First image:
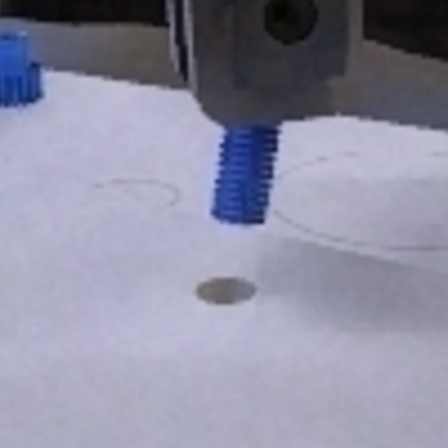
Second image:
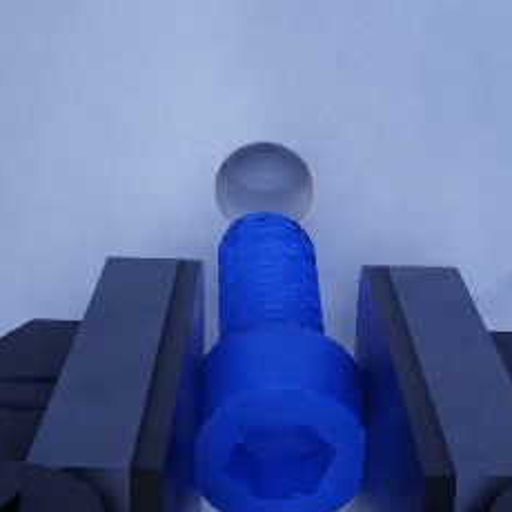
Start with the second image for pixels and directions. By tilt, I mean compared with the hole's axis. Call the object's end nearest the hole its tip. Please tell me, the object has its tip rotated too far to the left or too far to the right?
Too far to the left.

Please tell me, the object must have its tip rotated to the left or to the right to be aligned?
To the right.

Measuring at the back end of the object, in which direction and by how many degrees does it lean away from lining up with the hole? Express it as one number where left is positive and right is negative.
-2.9°

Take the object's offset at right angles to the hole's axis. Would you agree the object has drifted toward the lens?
No

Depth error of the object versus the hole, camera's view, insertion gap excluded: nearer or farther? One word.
farther

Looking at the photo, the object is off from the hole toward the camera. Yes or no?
No

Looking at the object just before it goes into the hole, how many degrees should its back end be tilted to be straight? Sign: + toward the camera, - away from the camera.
+10.6°

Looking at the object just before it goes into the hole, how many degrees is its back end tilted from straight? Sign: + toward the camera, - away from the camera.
-10.6°
